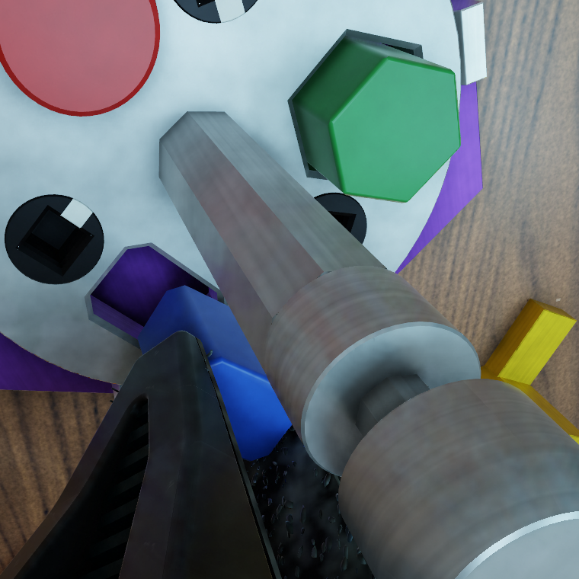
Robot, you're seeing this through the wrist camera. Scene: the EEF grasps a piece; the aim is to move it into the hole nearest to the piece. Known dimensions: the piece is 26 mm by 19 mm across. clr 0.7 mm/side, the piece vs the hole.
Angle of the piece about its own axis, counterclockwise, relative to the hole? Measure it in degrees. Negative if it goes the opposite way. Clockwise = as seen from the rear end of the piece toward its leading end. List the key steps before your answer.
Across its leading end, its midline runs from (177, 365) to (220, 300)
Matched to the hole, that would run from (173, 363) to (224, 303)
So it's rolled about 8° counterclockwise
So: +8
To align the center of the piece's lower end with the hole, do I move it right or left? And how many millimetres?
left, 6.4 mm
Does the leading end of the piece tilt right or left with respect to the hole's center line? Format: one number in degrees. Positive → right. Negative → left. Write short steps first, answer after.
Leading end at (198, 333)
30 mm back along its center line: (235, 408)
If it were straight, that would be at (232, 411)
The difference has a component of 3.3 px right
At about 5.09 px/mm, that's 3.3 / 5.09 = 0.6 mm
Its rear end leans asin(0.6 / 30) = 1° that way, so its leading end points left
So: -1
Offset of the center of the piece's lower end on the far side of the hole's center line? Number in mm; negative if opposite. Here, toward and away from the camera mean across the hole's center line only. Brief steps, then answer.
Leading end at (198, 333), hole at (157, 305)
Gap along the axis ≈ 3.1 mm
Pushed straight in, it lands at (195, 326)
Its miss has a component of 33.8 px away from the camera
Scale that way ≈ 3.67 px/mm
Offset = 33.8 / 3.67 = 9.2 mm
So: +9.2
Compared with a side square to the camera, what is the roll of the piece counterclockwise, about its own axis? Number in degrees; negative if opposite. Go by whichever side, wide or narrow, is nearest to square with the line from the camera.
+35
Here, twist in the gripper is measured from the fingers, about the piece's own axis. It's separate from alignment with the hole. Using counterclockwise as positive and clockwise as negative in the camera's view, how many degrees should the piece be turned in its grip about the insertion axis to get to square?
-8°
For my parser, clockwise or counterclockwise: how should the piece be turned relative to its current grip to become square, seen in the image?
clockwise
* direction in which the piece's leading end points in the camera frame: [-0.27, -0.51, 0.82]
